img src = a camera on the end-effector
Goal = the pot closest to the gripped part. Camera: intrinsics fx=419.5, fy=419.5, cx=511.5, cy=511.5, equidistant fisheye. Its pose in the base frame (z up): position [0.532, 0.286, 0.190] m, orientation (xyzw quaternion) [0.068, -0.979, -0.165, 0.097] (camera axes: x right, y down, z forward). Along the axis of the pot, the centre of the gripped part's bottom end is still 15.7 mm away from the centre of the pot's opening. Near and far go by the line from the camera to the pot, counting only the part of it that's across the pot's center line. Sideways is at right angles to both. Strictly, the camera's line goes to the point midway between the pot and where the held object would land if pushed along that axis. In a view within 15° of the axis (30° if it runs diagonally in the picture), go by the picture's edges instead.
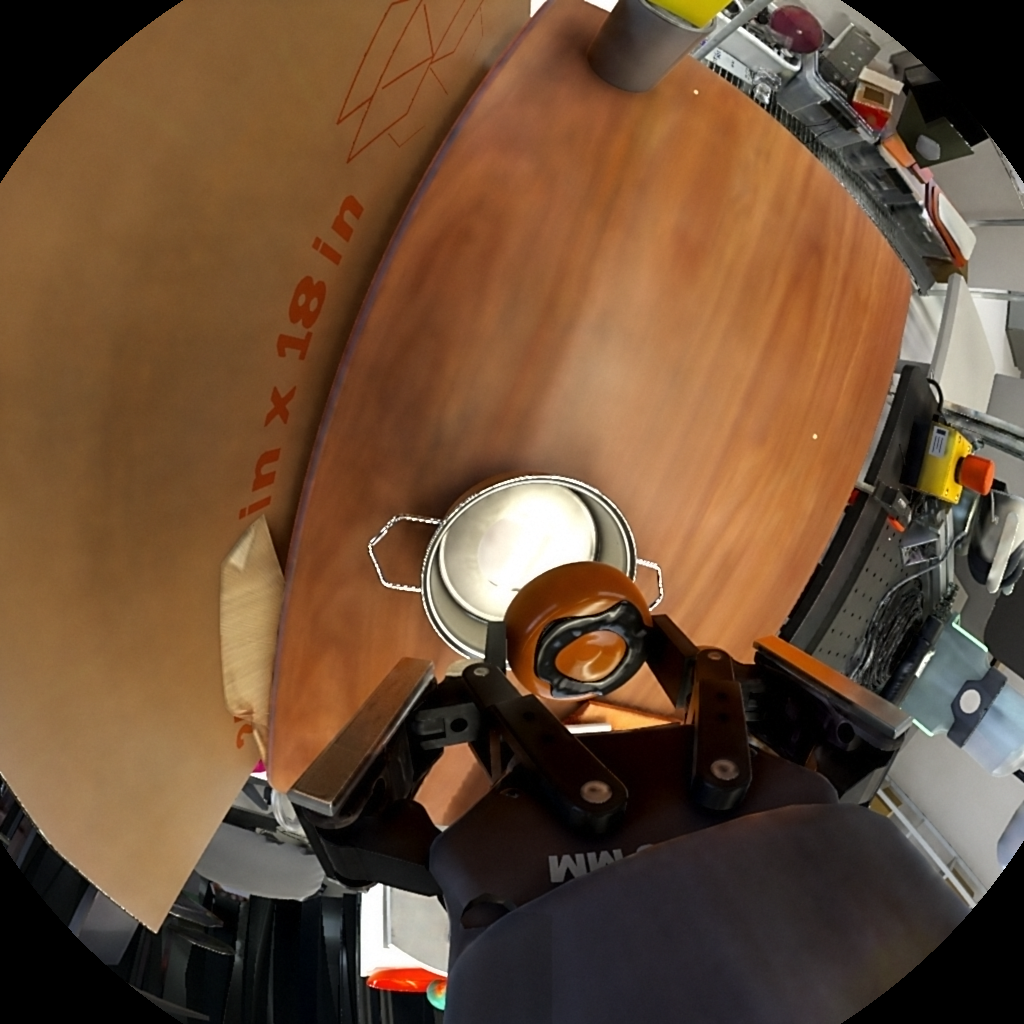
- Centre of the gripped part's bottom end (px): [569, 617]
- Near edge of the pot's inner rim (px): [487, 490]
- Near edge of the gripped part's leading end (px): [546, 567]
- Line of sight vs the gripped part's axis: 43°
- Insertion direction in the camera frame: [-0.17, -0.34, 0.93]
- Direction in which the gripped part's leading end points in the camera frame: [-0.18, -0.40, 0.90]
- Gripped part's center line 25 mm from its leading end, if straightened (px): [588, 653]
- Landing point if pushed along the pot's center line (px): [559, 598]

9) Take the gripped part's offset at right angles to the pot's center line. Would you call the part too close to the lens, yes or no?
No

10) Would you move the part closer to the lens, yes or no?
Yes

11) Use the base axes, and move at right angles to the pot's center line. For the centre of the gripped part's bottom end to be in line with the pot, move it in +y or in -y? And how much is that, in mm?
-y, 6.4 mm

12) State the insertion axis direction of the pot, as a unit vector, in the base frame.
[0.00, 0.00, -1.00]

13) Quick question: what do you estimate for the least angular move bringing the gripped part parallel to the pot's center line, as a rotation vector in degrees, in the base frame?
[4, 1, 0]

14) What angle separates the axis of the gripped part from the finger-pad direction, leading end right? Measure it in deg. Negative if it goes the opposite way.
-9

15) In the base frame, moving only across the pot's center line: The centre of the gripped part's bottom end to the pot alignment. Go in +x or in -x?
+x

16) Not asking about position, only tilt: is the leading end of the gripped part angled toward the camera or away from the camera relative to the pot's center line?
Toward

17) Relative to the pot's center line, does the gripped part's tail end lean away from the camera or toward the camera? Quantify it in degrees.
Away, 4°
